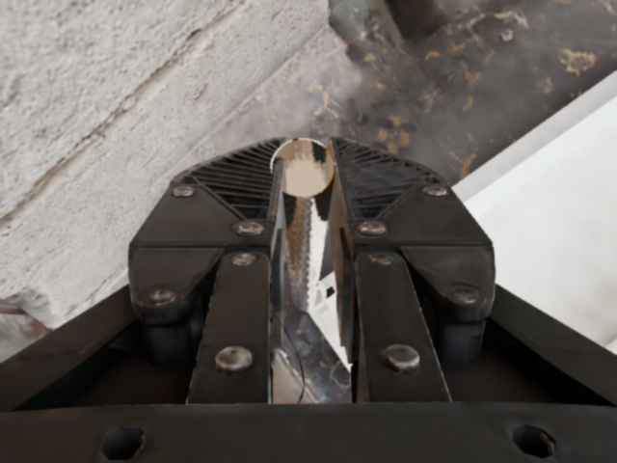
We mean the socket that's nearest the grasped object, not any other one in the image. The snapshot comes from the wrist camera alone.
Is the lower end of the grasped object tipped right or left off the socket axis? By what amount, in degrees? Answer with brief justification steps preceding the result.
Lower end at (304, 299)
50 mm back along its center line: (304, 287)
If it were straight, that would be at (303, 293)
The difference has a component of 0.3 px right
At about 1.72 px/mm, that's 0.3 / 1.72 = 0.2 mm
Its top leans asin(0.2 / 50) = 0° that way
Answer: 0°
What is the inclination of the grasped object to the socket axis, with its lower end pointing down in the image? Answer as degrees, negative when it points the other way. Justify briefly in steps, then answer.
Lower end at (304, 299)
50 mm back along its center line: (304, 287)
If it were straight, that would be at (303, 293)
The difference has a component of 5.4 px up in the image
At about 1.73 px/mm, that's 5.4 / 1.73 = 3.1 mm
Its top leans asin(3.1 / 50) = 4° that way, so its lower end points down in the image
Answer: 4
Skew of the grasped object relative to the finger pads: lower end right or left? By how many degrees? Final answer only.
0°
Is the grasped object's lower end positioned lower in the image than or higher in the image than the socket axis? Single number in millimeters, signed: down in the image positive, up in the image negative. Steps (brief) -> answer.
Lower end at (304, 299), socket at (311, 293)
Gap along the axis ≈ 4.8 mm
Pushed straight in, it lands at (304, 299)
Its miss has a component of 5.7 px down in the image
Scale that way ≈ 1.47 px/mm
Offset = 5.7 / 1.47 = 3.9 mm
Answer: 3.9
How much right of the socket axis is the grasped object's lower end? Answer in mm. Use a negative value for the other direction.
-5.0
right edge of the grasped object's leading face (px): (315, 299)
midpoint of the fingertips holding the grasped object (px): (308, 177)
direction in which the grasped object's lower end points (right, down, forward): [-0.01, 0.26, 0.96]
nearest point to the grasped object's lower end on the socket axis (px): (311, 293)
